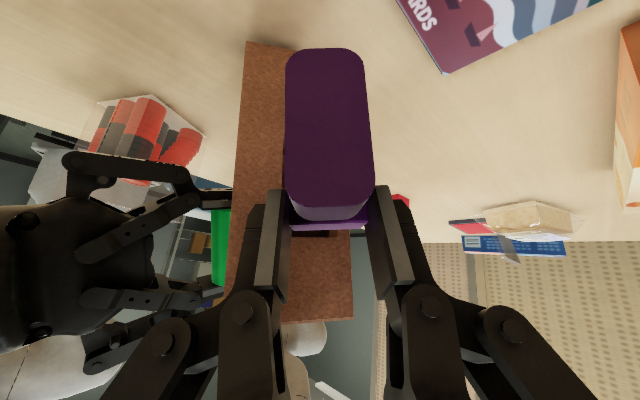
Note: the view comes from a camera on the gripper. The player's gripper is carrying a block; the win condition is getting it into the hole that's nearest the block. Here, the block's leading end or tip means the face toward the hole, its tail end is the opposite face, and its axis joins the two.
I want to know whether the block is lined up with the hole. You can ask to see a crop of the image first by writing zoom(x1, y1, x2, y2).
zoom(220, 110, 420, 310)
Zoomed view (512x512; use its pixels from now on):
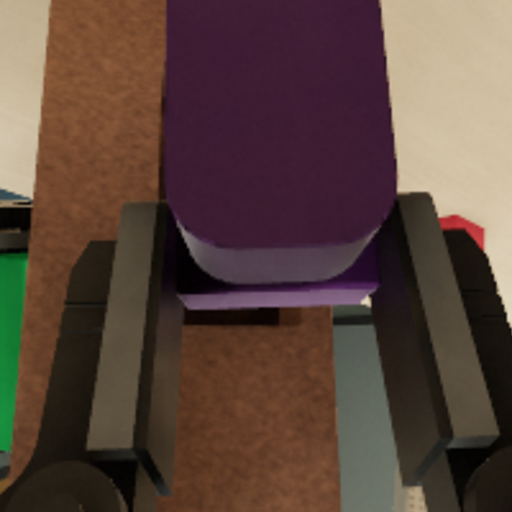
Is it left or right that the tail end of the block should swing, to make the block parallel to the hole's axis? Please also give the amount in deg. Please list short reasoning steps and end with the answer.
Leading end at [267, 148]
30 mm back along its center line: [272, 66]
If it were straight, that would be at [321, 69]
The difference has a component of 47.4 px left
At about 6.56 px/mm, that's 47.4 / 6.56 = 7.2 mm
Its tail end leans asin(7.2 / 30) = 14° that way, so its leading end points right
Answer: 14° right
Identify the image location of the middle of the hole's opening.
[229, 189]
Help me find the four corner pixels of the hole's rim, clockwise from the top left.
[162, 60], [293, 76], [301, 326], [154, 324]
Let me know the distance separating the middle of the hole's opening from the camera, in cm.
14.0 cm
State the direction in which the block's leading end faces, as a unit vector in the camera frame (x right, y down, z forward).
[0.00, 0.27, 0.96]
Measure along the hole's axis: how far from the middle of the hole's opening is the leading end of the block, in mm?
25.6 mm
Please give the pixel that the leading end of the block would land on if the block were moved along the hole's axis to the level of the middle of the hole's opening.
[239, 190]
